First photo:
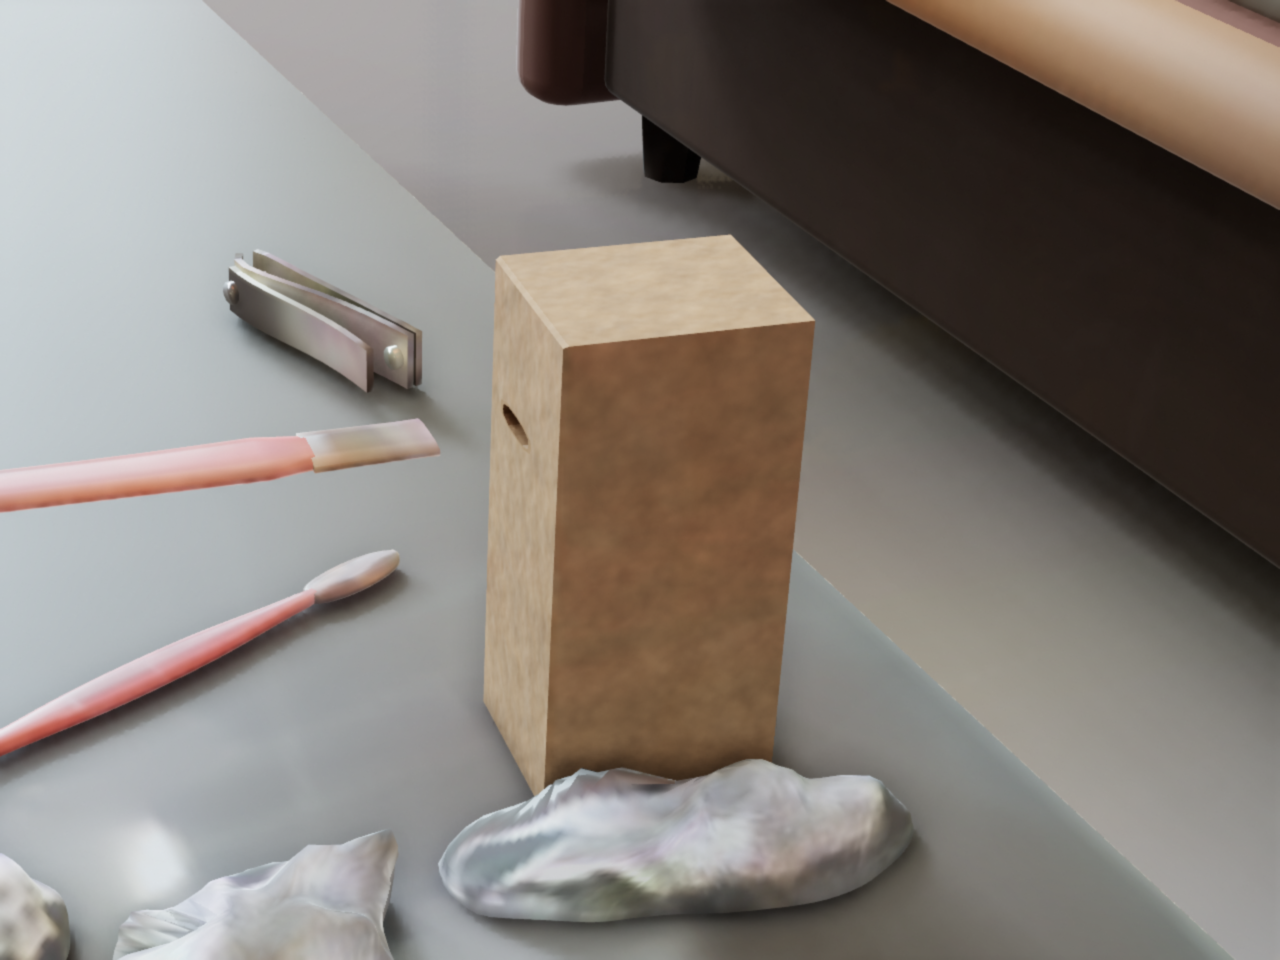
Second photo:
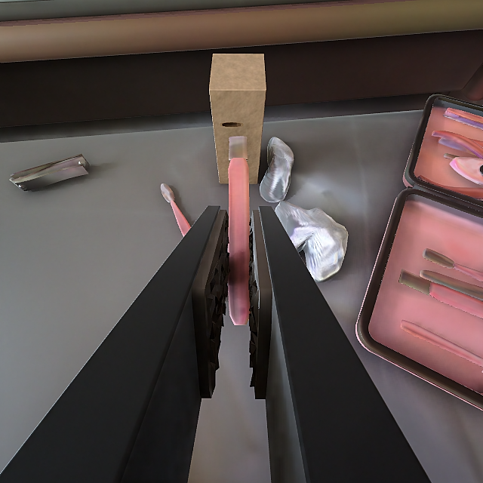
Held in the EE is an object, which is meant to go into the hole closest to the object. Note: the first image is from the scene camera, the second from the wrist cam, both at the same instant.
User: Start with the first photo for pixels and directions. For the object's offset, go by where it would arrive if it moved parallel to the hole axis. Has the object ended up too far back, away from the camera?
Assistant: No
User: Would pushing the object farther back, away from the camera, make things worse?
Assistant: No
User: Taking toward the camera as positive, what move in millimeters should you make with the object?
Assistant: -3.8 mm
